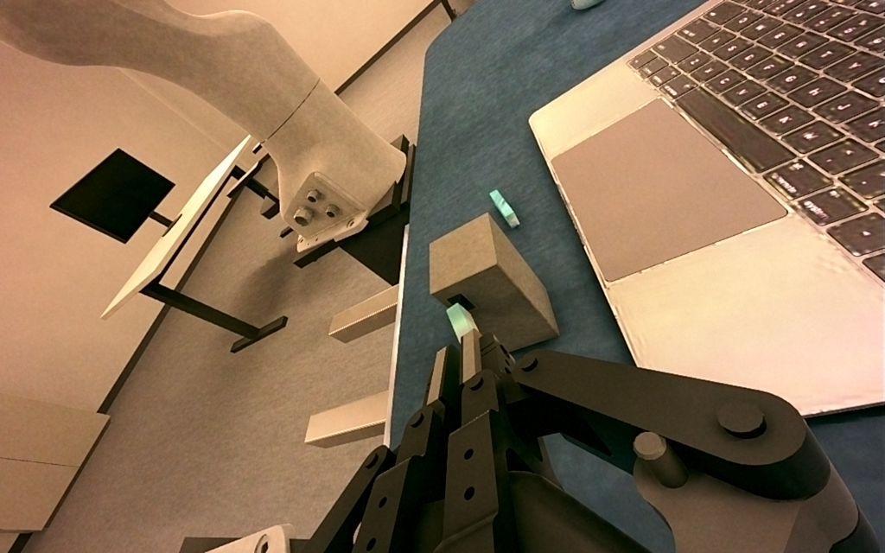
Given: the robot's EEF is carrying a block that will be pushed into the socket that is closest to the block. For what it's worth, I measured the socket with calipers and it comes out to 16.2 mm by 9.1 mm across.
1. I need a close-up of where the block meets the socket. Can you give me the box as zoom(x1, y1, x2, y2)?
zoom(410, 260, 510, 360)
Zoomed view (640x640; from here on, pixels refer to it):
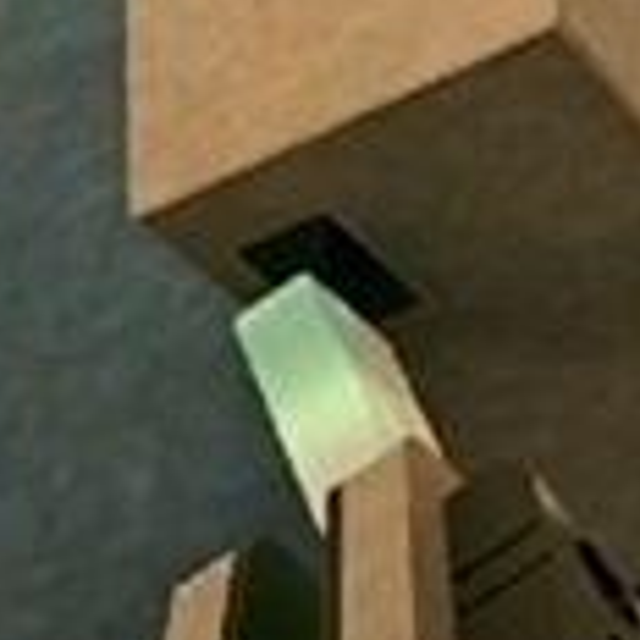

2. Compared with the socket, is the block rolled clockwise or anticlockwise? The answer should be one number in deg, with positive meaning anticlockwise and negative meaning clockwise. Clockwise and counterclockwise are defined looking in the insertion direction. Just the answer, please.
-3

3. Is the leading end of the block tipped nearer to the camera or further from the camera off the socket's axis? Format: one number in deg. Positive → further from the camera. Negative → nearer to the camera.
2

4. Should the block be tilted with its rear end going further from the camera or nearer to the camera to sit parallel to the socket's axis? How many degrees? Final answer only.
Further, 2°

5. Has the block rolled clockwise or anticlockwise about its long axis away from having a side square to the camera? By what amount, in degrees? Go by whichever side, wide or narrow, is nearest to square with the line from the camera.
Anticlockwise, 16°

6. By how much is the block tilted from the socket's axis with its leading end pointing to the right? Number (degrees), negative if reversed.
-16

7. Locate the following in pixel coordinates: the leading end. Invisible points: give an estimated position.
(310, 330)

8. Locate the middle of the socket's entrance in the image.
(330, 277)

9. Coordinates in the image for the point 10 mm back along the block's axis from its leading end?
(353, 424)

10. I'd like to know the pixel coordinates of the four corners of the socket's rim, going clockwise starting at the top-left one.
(231, 251), (324, 210), (426, 302), (336, 339)

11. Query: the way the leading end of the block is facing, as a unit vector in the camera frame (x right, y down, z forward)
[-0.31, -0.68, 0.67]

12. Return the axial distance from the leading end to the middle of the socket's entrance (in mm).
5.3 mm

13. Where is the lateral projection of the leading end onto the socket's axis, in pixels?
(335, 330)

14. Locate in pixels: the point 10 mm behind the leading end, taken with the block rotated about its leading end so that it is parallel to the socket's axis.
(318, 434)

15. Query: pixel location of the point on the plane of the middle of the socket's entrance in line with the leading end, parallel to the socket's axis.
(306, 277)
